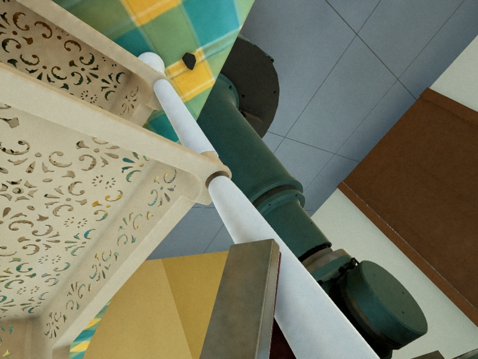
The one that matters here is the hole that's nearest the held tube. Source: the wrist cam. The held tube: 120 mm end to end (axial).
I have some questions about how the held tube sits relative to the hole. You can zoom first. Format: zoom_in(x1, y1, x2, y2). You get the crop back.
zoom_in(180, 170, 310, 300)
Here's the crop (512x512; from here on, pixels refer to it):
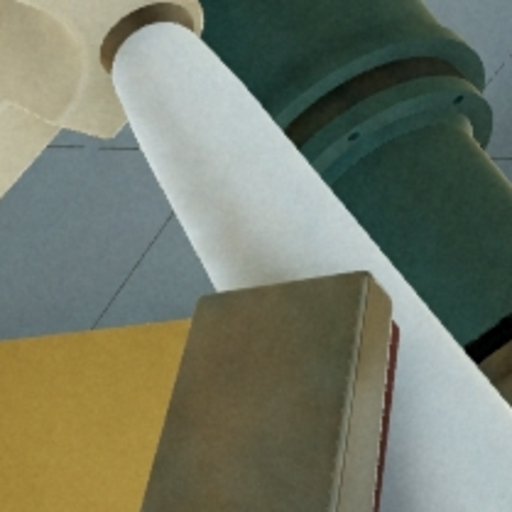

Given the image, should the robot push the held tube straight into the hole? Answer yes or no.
No. Swing the held tube's back end 21° further from the camera, pivoting on its leading end. Then guide it straight in.

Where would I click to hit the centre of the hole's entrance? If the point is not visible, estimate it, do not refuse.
[147, 41]

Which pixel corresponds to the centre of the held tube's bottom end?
[158, 66]

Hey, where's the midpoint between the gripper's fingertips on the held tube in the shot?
[365, 377]

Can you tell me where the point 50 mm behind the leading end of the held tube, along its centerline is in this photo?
[284, 253]

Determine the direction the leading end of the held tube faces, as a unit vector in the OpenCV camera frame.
[-0.35, -0.40, 0.85]

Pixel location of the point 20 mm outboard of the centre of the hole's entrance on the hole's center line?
[201, 132]

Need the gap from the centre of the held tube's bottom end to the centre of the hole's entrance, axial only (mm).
5 mm

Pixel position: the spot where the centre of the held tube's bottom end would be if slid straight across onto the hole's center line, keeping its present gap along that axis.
[160, 63]

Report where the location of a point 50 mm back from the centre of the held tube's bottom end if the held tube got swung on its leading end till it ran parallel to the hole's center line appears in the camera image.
[319, 336]
